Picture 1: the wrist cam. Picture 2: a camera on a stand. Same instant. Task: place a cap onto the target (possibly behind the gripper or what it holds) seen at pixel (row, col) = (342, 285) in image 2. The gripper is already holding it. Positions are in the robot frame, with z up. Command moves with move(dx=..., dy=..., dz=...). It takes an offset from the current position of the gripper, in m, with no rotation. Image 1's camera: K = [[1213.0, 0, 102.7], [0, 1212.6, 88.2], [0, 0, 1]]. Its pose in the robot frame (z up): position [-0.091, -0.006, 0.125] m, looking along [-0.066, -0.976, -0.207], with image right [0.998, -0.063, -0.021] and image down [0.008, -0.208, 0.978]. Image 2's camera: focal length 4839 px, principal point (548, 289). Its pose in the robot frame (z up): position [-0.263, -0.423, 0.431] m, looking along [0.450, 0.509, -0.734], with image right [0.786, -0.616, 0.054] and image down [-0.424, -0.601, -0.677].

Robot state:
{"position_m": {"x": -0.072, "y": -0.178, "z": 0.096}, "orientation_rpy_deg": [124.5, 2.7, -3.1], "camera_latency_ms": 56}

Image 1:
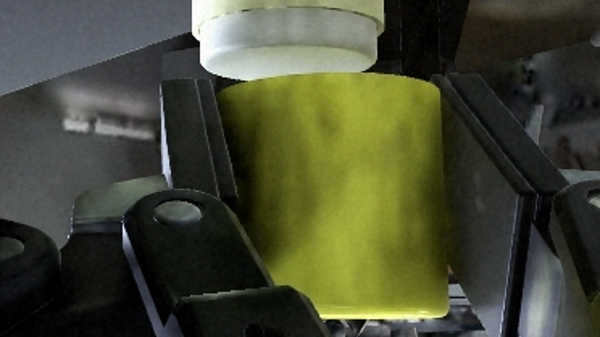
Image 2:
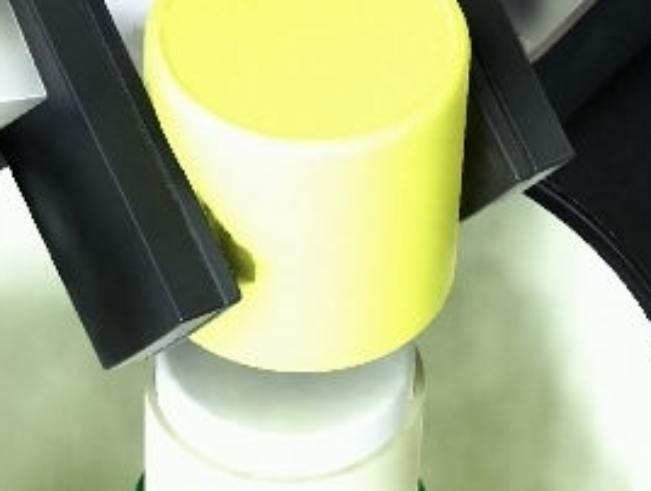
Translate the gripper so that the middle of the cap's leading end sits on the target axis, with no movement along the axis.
move(dx=-0.005, dy=-0.005, dz=0.000)
